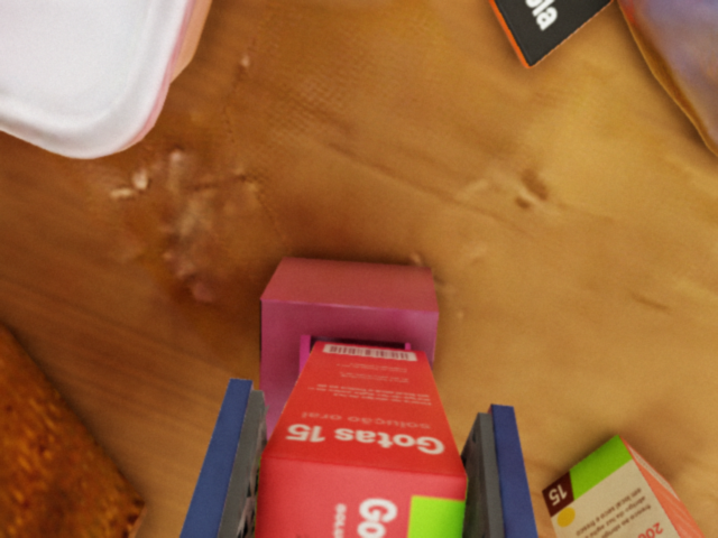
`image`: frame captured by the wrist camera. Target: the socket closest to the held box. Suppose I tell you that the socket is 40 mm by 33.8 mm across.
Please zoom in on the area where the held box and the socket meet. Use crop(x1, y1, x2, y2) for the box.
crop(230, 238, 530, 538)
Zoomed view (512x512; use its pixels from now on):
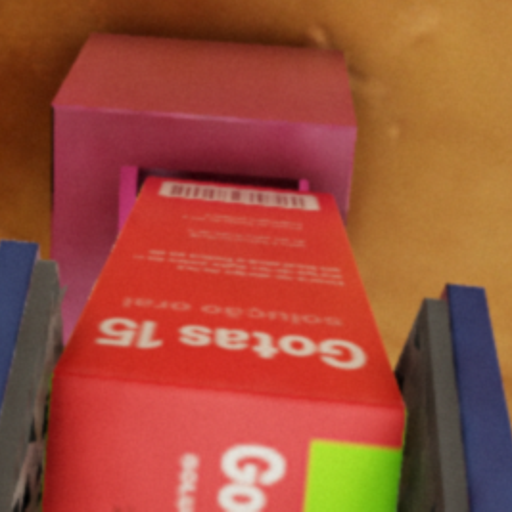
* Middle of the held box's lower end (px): [229, 292]
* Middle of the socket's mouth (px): [208, 270]
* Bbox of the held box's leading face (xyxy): [128, 175, 334, 407]
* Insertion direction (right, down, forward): [0.05, -0.32, 0.94]
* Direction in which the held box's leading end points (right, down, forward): [0.03, -0.09, 1.00]
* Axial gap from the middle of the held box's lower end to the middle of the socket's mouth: 0.74 cm
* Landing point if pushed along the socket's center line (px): [231, 270]
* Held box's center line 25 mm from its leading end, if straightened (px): [222, 379]
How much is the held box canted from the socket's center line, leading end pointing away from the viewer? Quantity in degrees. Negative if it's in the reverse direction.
13.7
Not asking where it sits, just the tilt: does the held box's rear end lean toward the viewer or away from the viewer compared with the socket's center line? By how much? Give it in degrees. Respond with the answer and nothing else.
Toward, 13.7 degrees
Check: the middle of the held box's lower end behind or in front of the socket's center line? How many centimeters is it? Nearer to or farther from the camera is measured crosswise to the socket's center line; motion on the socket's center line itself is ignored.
In front, 0.05 cm
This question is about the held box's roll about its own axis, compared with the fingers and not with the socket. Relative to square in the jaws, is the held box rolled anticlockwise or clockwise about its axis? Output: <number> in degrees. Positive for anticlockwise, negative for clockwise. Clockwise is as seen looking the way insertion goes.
0.7
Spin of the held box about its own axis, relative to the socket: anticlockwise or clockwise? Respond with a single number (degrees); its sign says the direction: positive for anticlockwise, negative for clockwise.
-1.3
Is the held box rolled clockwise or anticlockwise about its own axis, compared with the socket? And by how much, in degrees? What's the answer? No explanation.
Clockwise, 1.3 degrees
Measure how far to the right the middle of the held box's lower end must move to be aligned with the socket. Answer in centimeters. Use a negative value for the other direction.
-0.42
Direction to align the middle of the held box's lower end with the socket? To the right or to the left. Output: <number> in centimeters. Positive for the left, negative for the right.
0.42
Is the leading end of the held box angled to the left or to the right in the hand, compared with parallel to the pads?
Right
